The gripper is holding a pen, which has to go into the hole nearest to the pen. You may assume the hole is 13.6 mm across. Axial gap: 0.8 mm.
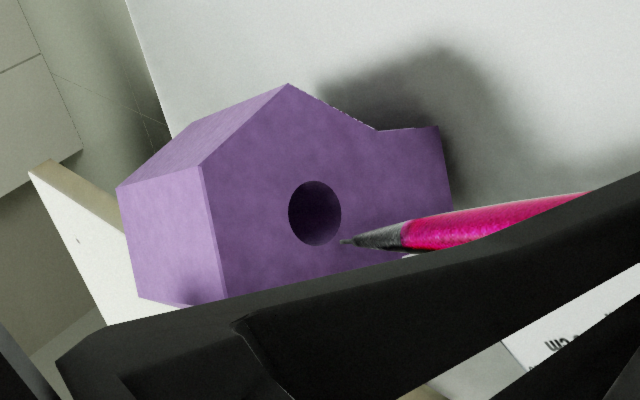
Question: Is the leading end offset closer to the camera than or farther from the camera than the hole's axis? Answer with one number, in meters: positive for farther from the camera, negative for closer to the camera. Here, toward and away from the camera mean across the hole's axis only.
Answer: 0.0056
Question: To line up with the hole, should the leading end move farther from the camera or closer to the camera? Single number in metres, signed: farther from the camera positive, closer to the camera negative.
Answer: -0.0056
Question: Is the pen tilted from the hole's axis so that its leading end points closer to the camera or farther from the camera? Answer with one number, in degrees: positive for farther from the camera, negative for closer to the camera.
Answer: -1
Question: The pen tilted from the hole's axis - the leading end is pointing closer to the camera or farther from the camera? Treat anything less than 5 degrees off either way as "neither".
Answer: neither
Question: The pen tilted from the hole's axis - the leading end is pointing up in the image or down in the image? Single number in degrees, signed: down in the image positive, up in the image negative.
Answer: 1
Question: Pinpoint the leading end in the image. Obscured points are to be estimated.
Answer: (341,242)
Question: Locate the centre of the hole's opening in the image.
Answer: (315,213)
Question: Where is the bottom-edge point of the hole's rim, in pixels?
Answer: (317,246)
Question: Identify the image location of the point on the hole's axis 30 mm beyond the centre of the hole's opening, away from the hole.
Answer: (418,203)
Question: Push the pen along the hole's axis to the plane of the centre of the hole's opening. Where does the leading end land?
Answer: (338,242)
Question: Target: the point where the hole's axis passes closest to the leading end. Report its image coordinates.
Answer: (317,213)
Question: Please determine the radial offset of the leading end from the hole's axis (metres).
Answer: 0.0085
